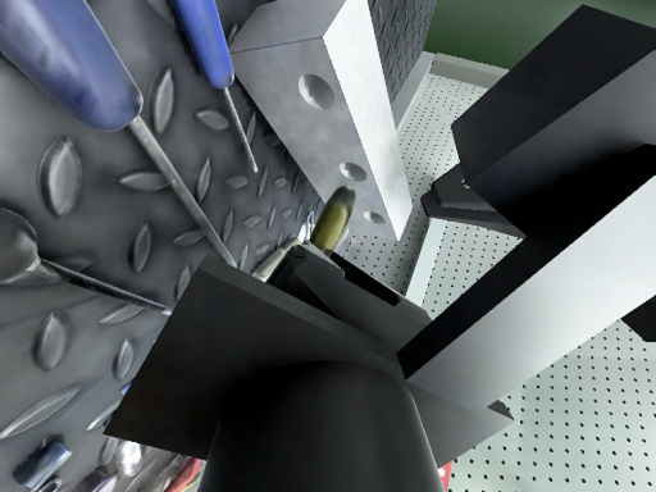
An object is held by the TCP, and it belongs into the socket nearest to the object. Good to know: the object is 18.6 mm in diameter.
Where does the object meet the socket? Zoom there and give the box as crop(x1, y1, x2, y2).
crop(260, 150, 410, 300)
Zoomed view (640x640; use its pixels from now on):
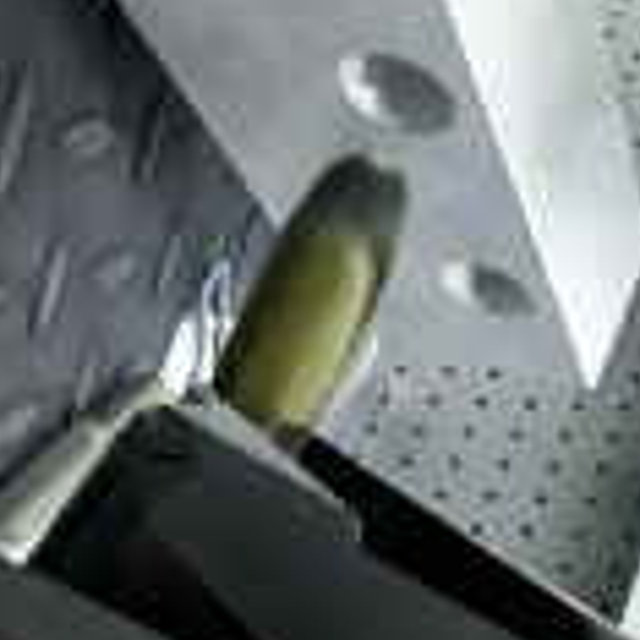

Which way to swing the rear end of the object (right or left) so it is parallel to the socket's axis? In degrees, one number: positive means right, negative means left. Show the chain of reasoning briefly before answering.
Leading end at (375, 168)
30 mm back along its center line: (298, 328)
If it were straight, that would be at (296, 330)
The difference has a component of 1.0 px right
At about 6.64 px/mm, that's 1.0 / 6.64 = 0.2 mm
Its rear end leans asin(0.2 / 30) = 0° that way
Answer: 0

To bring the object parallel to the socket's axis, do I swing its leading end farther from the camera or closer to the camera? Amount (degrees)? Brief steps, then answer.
If it were straight, the object would be seen about 62° from end-on
It's seen about 61° from end-on
Its rear end leans 62 - 61 = 1° closer to the camera, so its leading end points farther from the camera
Answer: Closer, 1 degree

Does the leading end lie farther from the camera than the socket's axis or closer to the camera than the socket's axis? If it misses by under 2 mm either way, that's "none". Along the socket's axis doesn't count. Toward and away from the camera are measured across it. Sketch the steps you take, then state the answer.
Leading end at (375, 168), socket at (397, 95)
Gap along the axis ≈ 9.7 mm
Pushed straight in, it lands at (399, 119)
Its miss has a component of 20.0 px farther from the camera
Scale that way ≈ 3.35 px/mm
Offset = 20.0 / 3.35 = 6.0 mm
Answer: Farther
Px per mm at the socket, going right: 6.5
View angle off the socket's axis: 59 degrees
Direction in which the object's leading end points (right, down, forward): [0.41, -0.87, 0.29]
